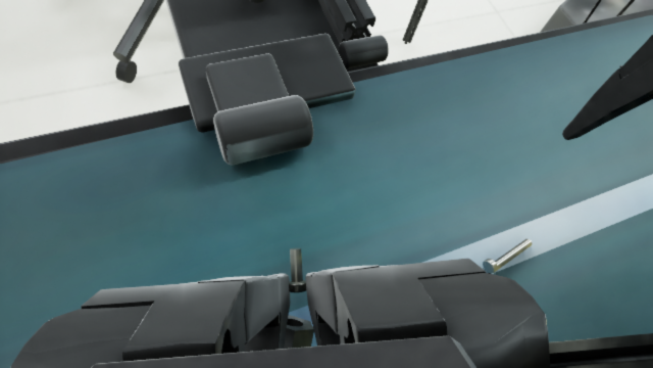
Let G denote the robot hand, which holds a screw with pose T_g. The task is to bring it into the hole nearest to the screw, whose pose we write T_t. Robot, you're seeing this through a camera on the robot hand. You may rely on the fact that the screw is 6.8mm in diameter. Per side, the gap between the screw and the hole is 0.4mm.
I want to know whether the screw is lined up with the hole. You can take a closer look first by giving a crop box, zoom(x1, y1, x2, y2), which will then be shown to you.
zoom(240, 230, 370, 360)
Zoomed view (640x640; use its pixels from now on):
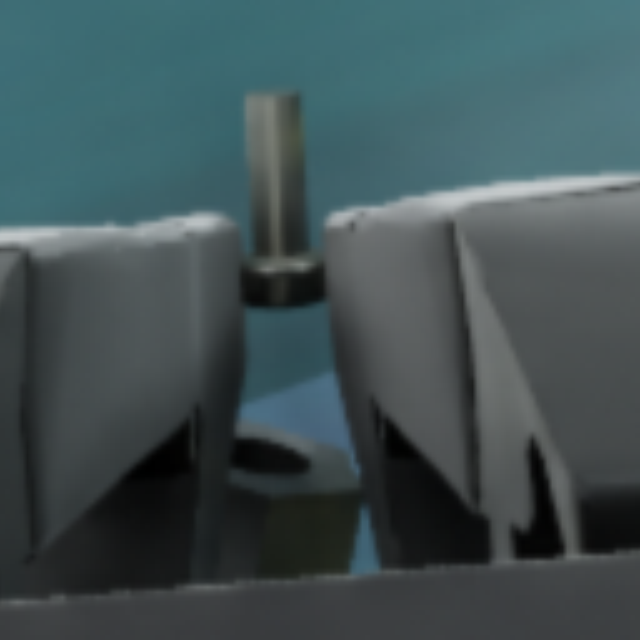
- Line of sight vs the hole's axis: 73°
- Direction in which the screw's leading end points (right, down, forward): [0.05, 1.00, 0.00]
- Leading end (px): (285, 299)
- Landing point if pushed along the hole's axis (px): (254, 454)

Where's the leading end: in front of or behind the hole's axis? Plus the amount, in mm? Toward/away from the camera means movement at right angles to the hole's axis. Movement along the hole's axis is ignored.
Behind, 0.1 mm
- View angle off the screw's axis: 76°
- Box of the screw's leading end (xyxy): [236, 287, 334, 311]

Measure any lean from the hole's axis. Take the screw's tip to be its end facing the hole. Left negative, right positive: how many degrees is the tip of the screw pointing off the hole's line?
14°

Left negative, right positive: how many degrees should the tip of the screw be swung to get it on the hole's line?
-14°

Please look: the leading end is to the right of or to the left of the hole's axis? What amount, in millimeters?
Left, 0.2 mm
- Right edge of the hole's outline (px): (311, 466)
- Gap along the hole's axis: 10.9 mm
